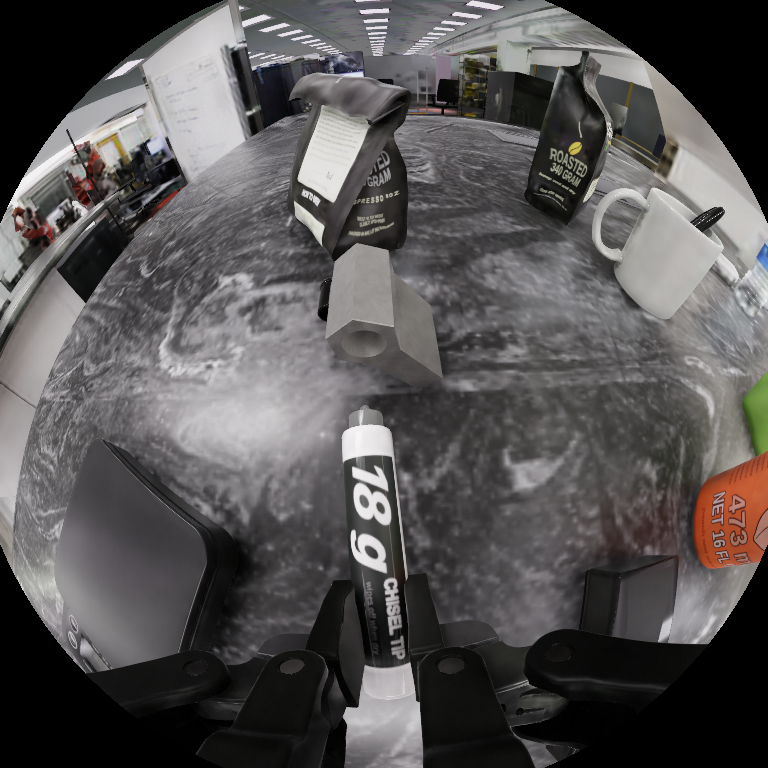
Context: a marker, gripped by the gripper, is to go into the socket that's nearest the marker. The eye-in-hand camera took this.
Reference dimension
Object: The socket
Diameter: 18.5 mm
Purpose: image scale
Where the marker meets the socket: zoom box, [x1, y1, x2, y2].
[230, 300, 570, 640]
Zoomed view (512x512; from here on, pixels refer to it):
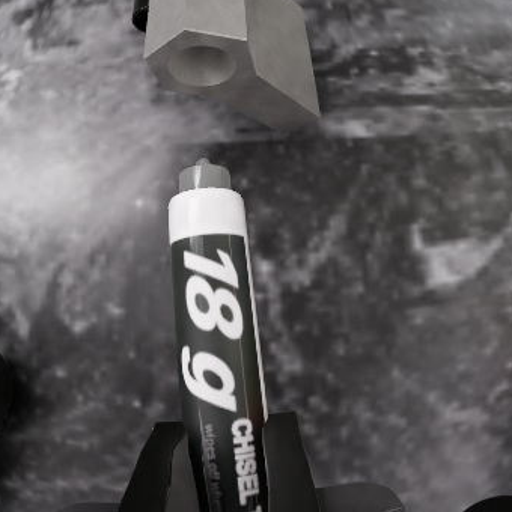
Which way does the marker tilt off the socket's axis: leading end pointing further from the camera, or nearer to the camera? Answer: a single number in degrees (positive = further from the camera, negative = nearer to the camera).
2
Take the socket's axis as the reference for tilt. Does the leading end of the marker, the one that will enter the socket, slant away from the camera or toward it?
away
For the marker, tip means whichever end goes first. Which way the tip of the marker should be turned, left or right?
It should be turned to the right.
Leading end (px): (202, 159)
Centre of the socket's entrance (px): (202, 67)
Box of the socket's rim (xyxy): [168, 45, 235, 86]
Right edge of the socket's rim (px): (235, 67)
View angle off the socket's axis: 53°
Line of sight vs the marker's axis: 63°
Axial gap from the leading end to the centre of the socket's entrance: 26.6 mm
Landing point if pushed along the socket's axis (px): (202, 71)
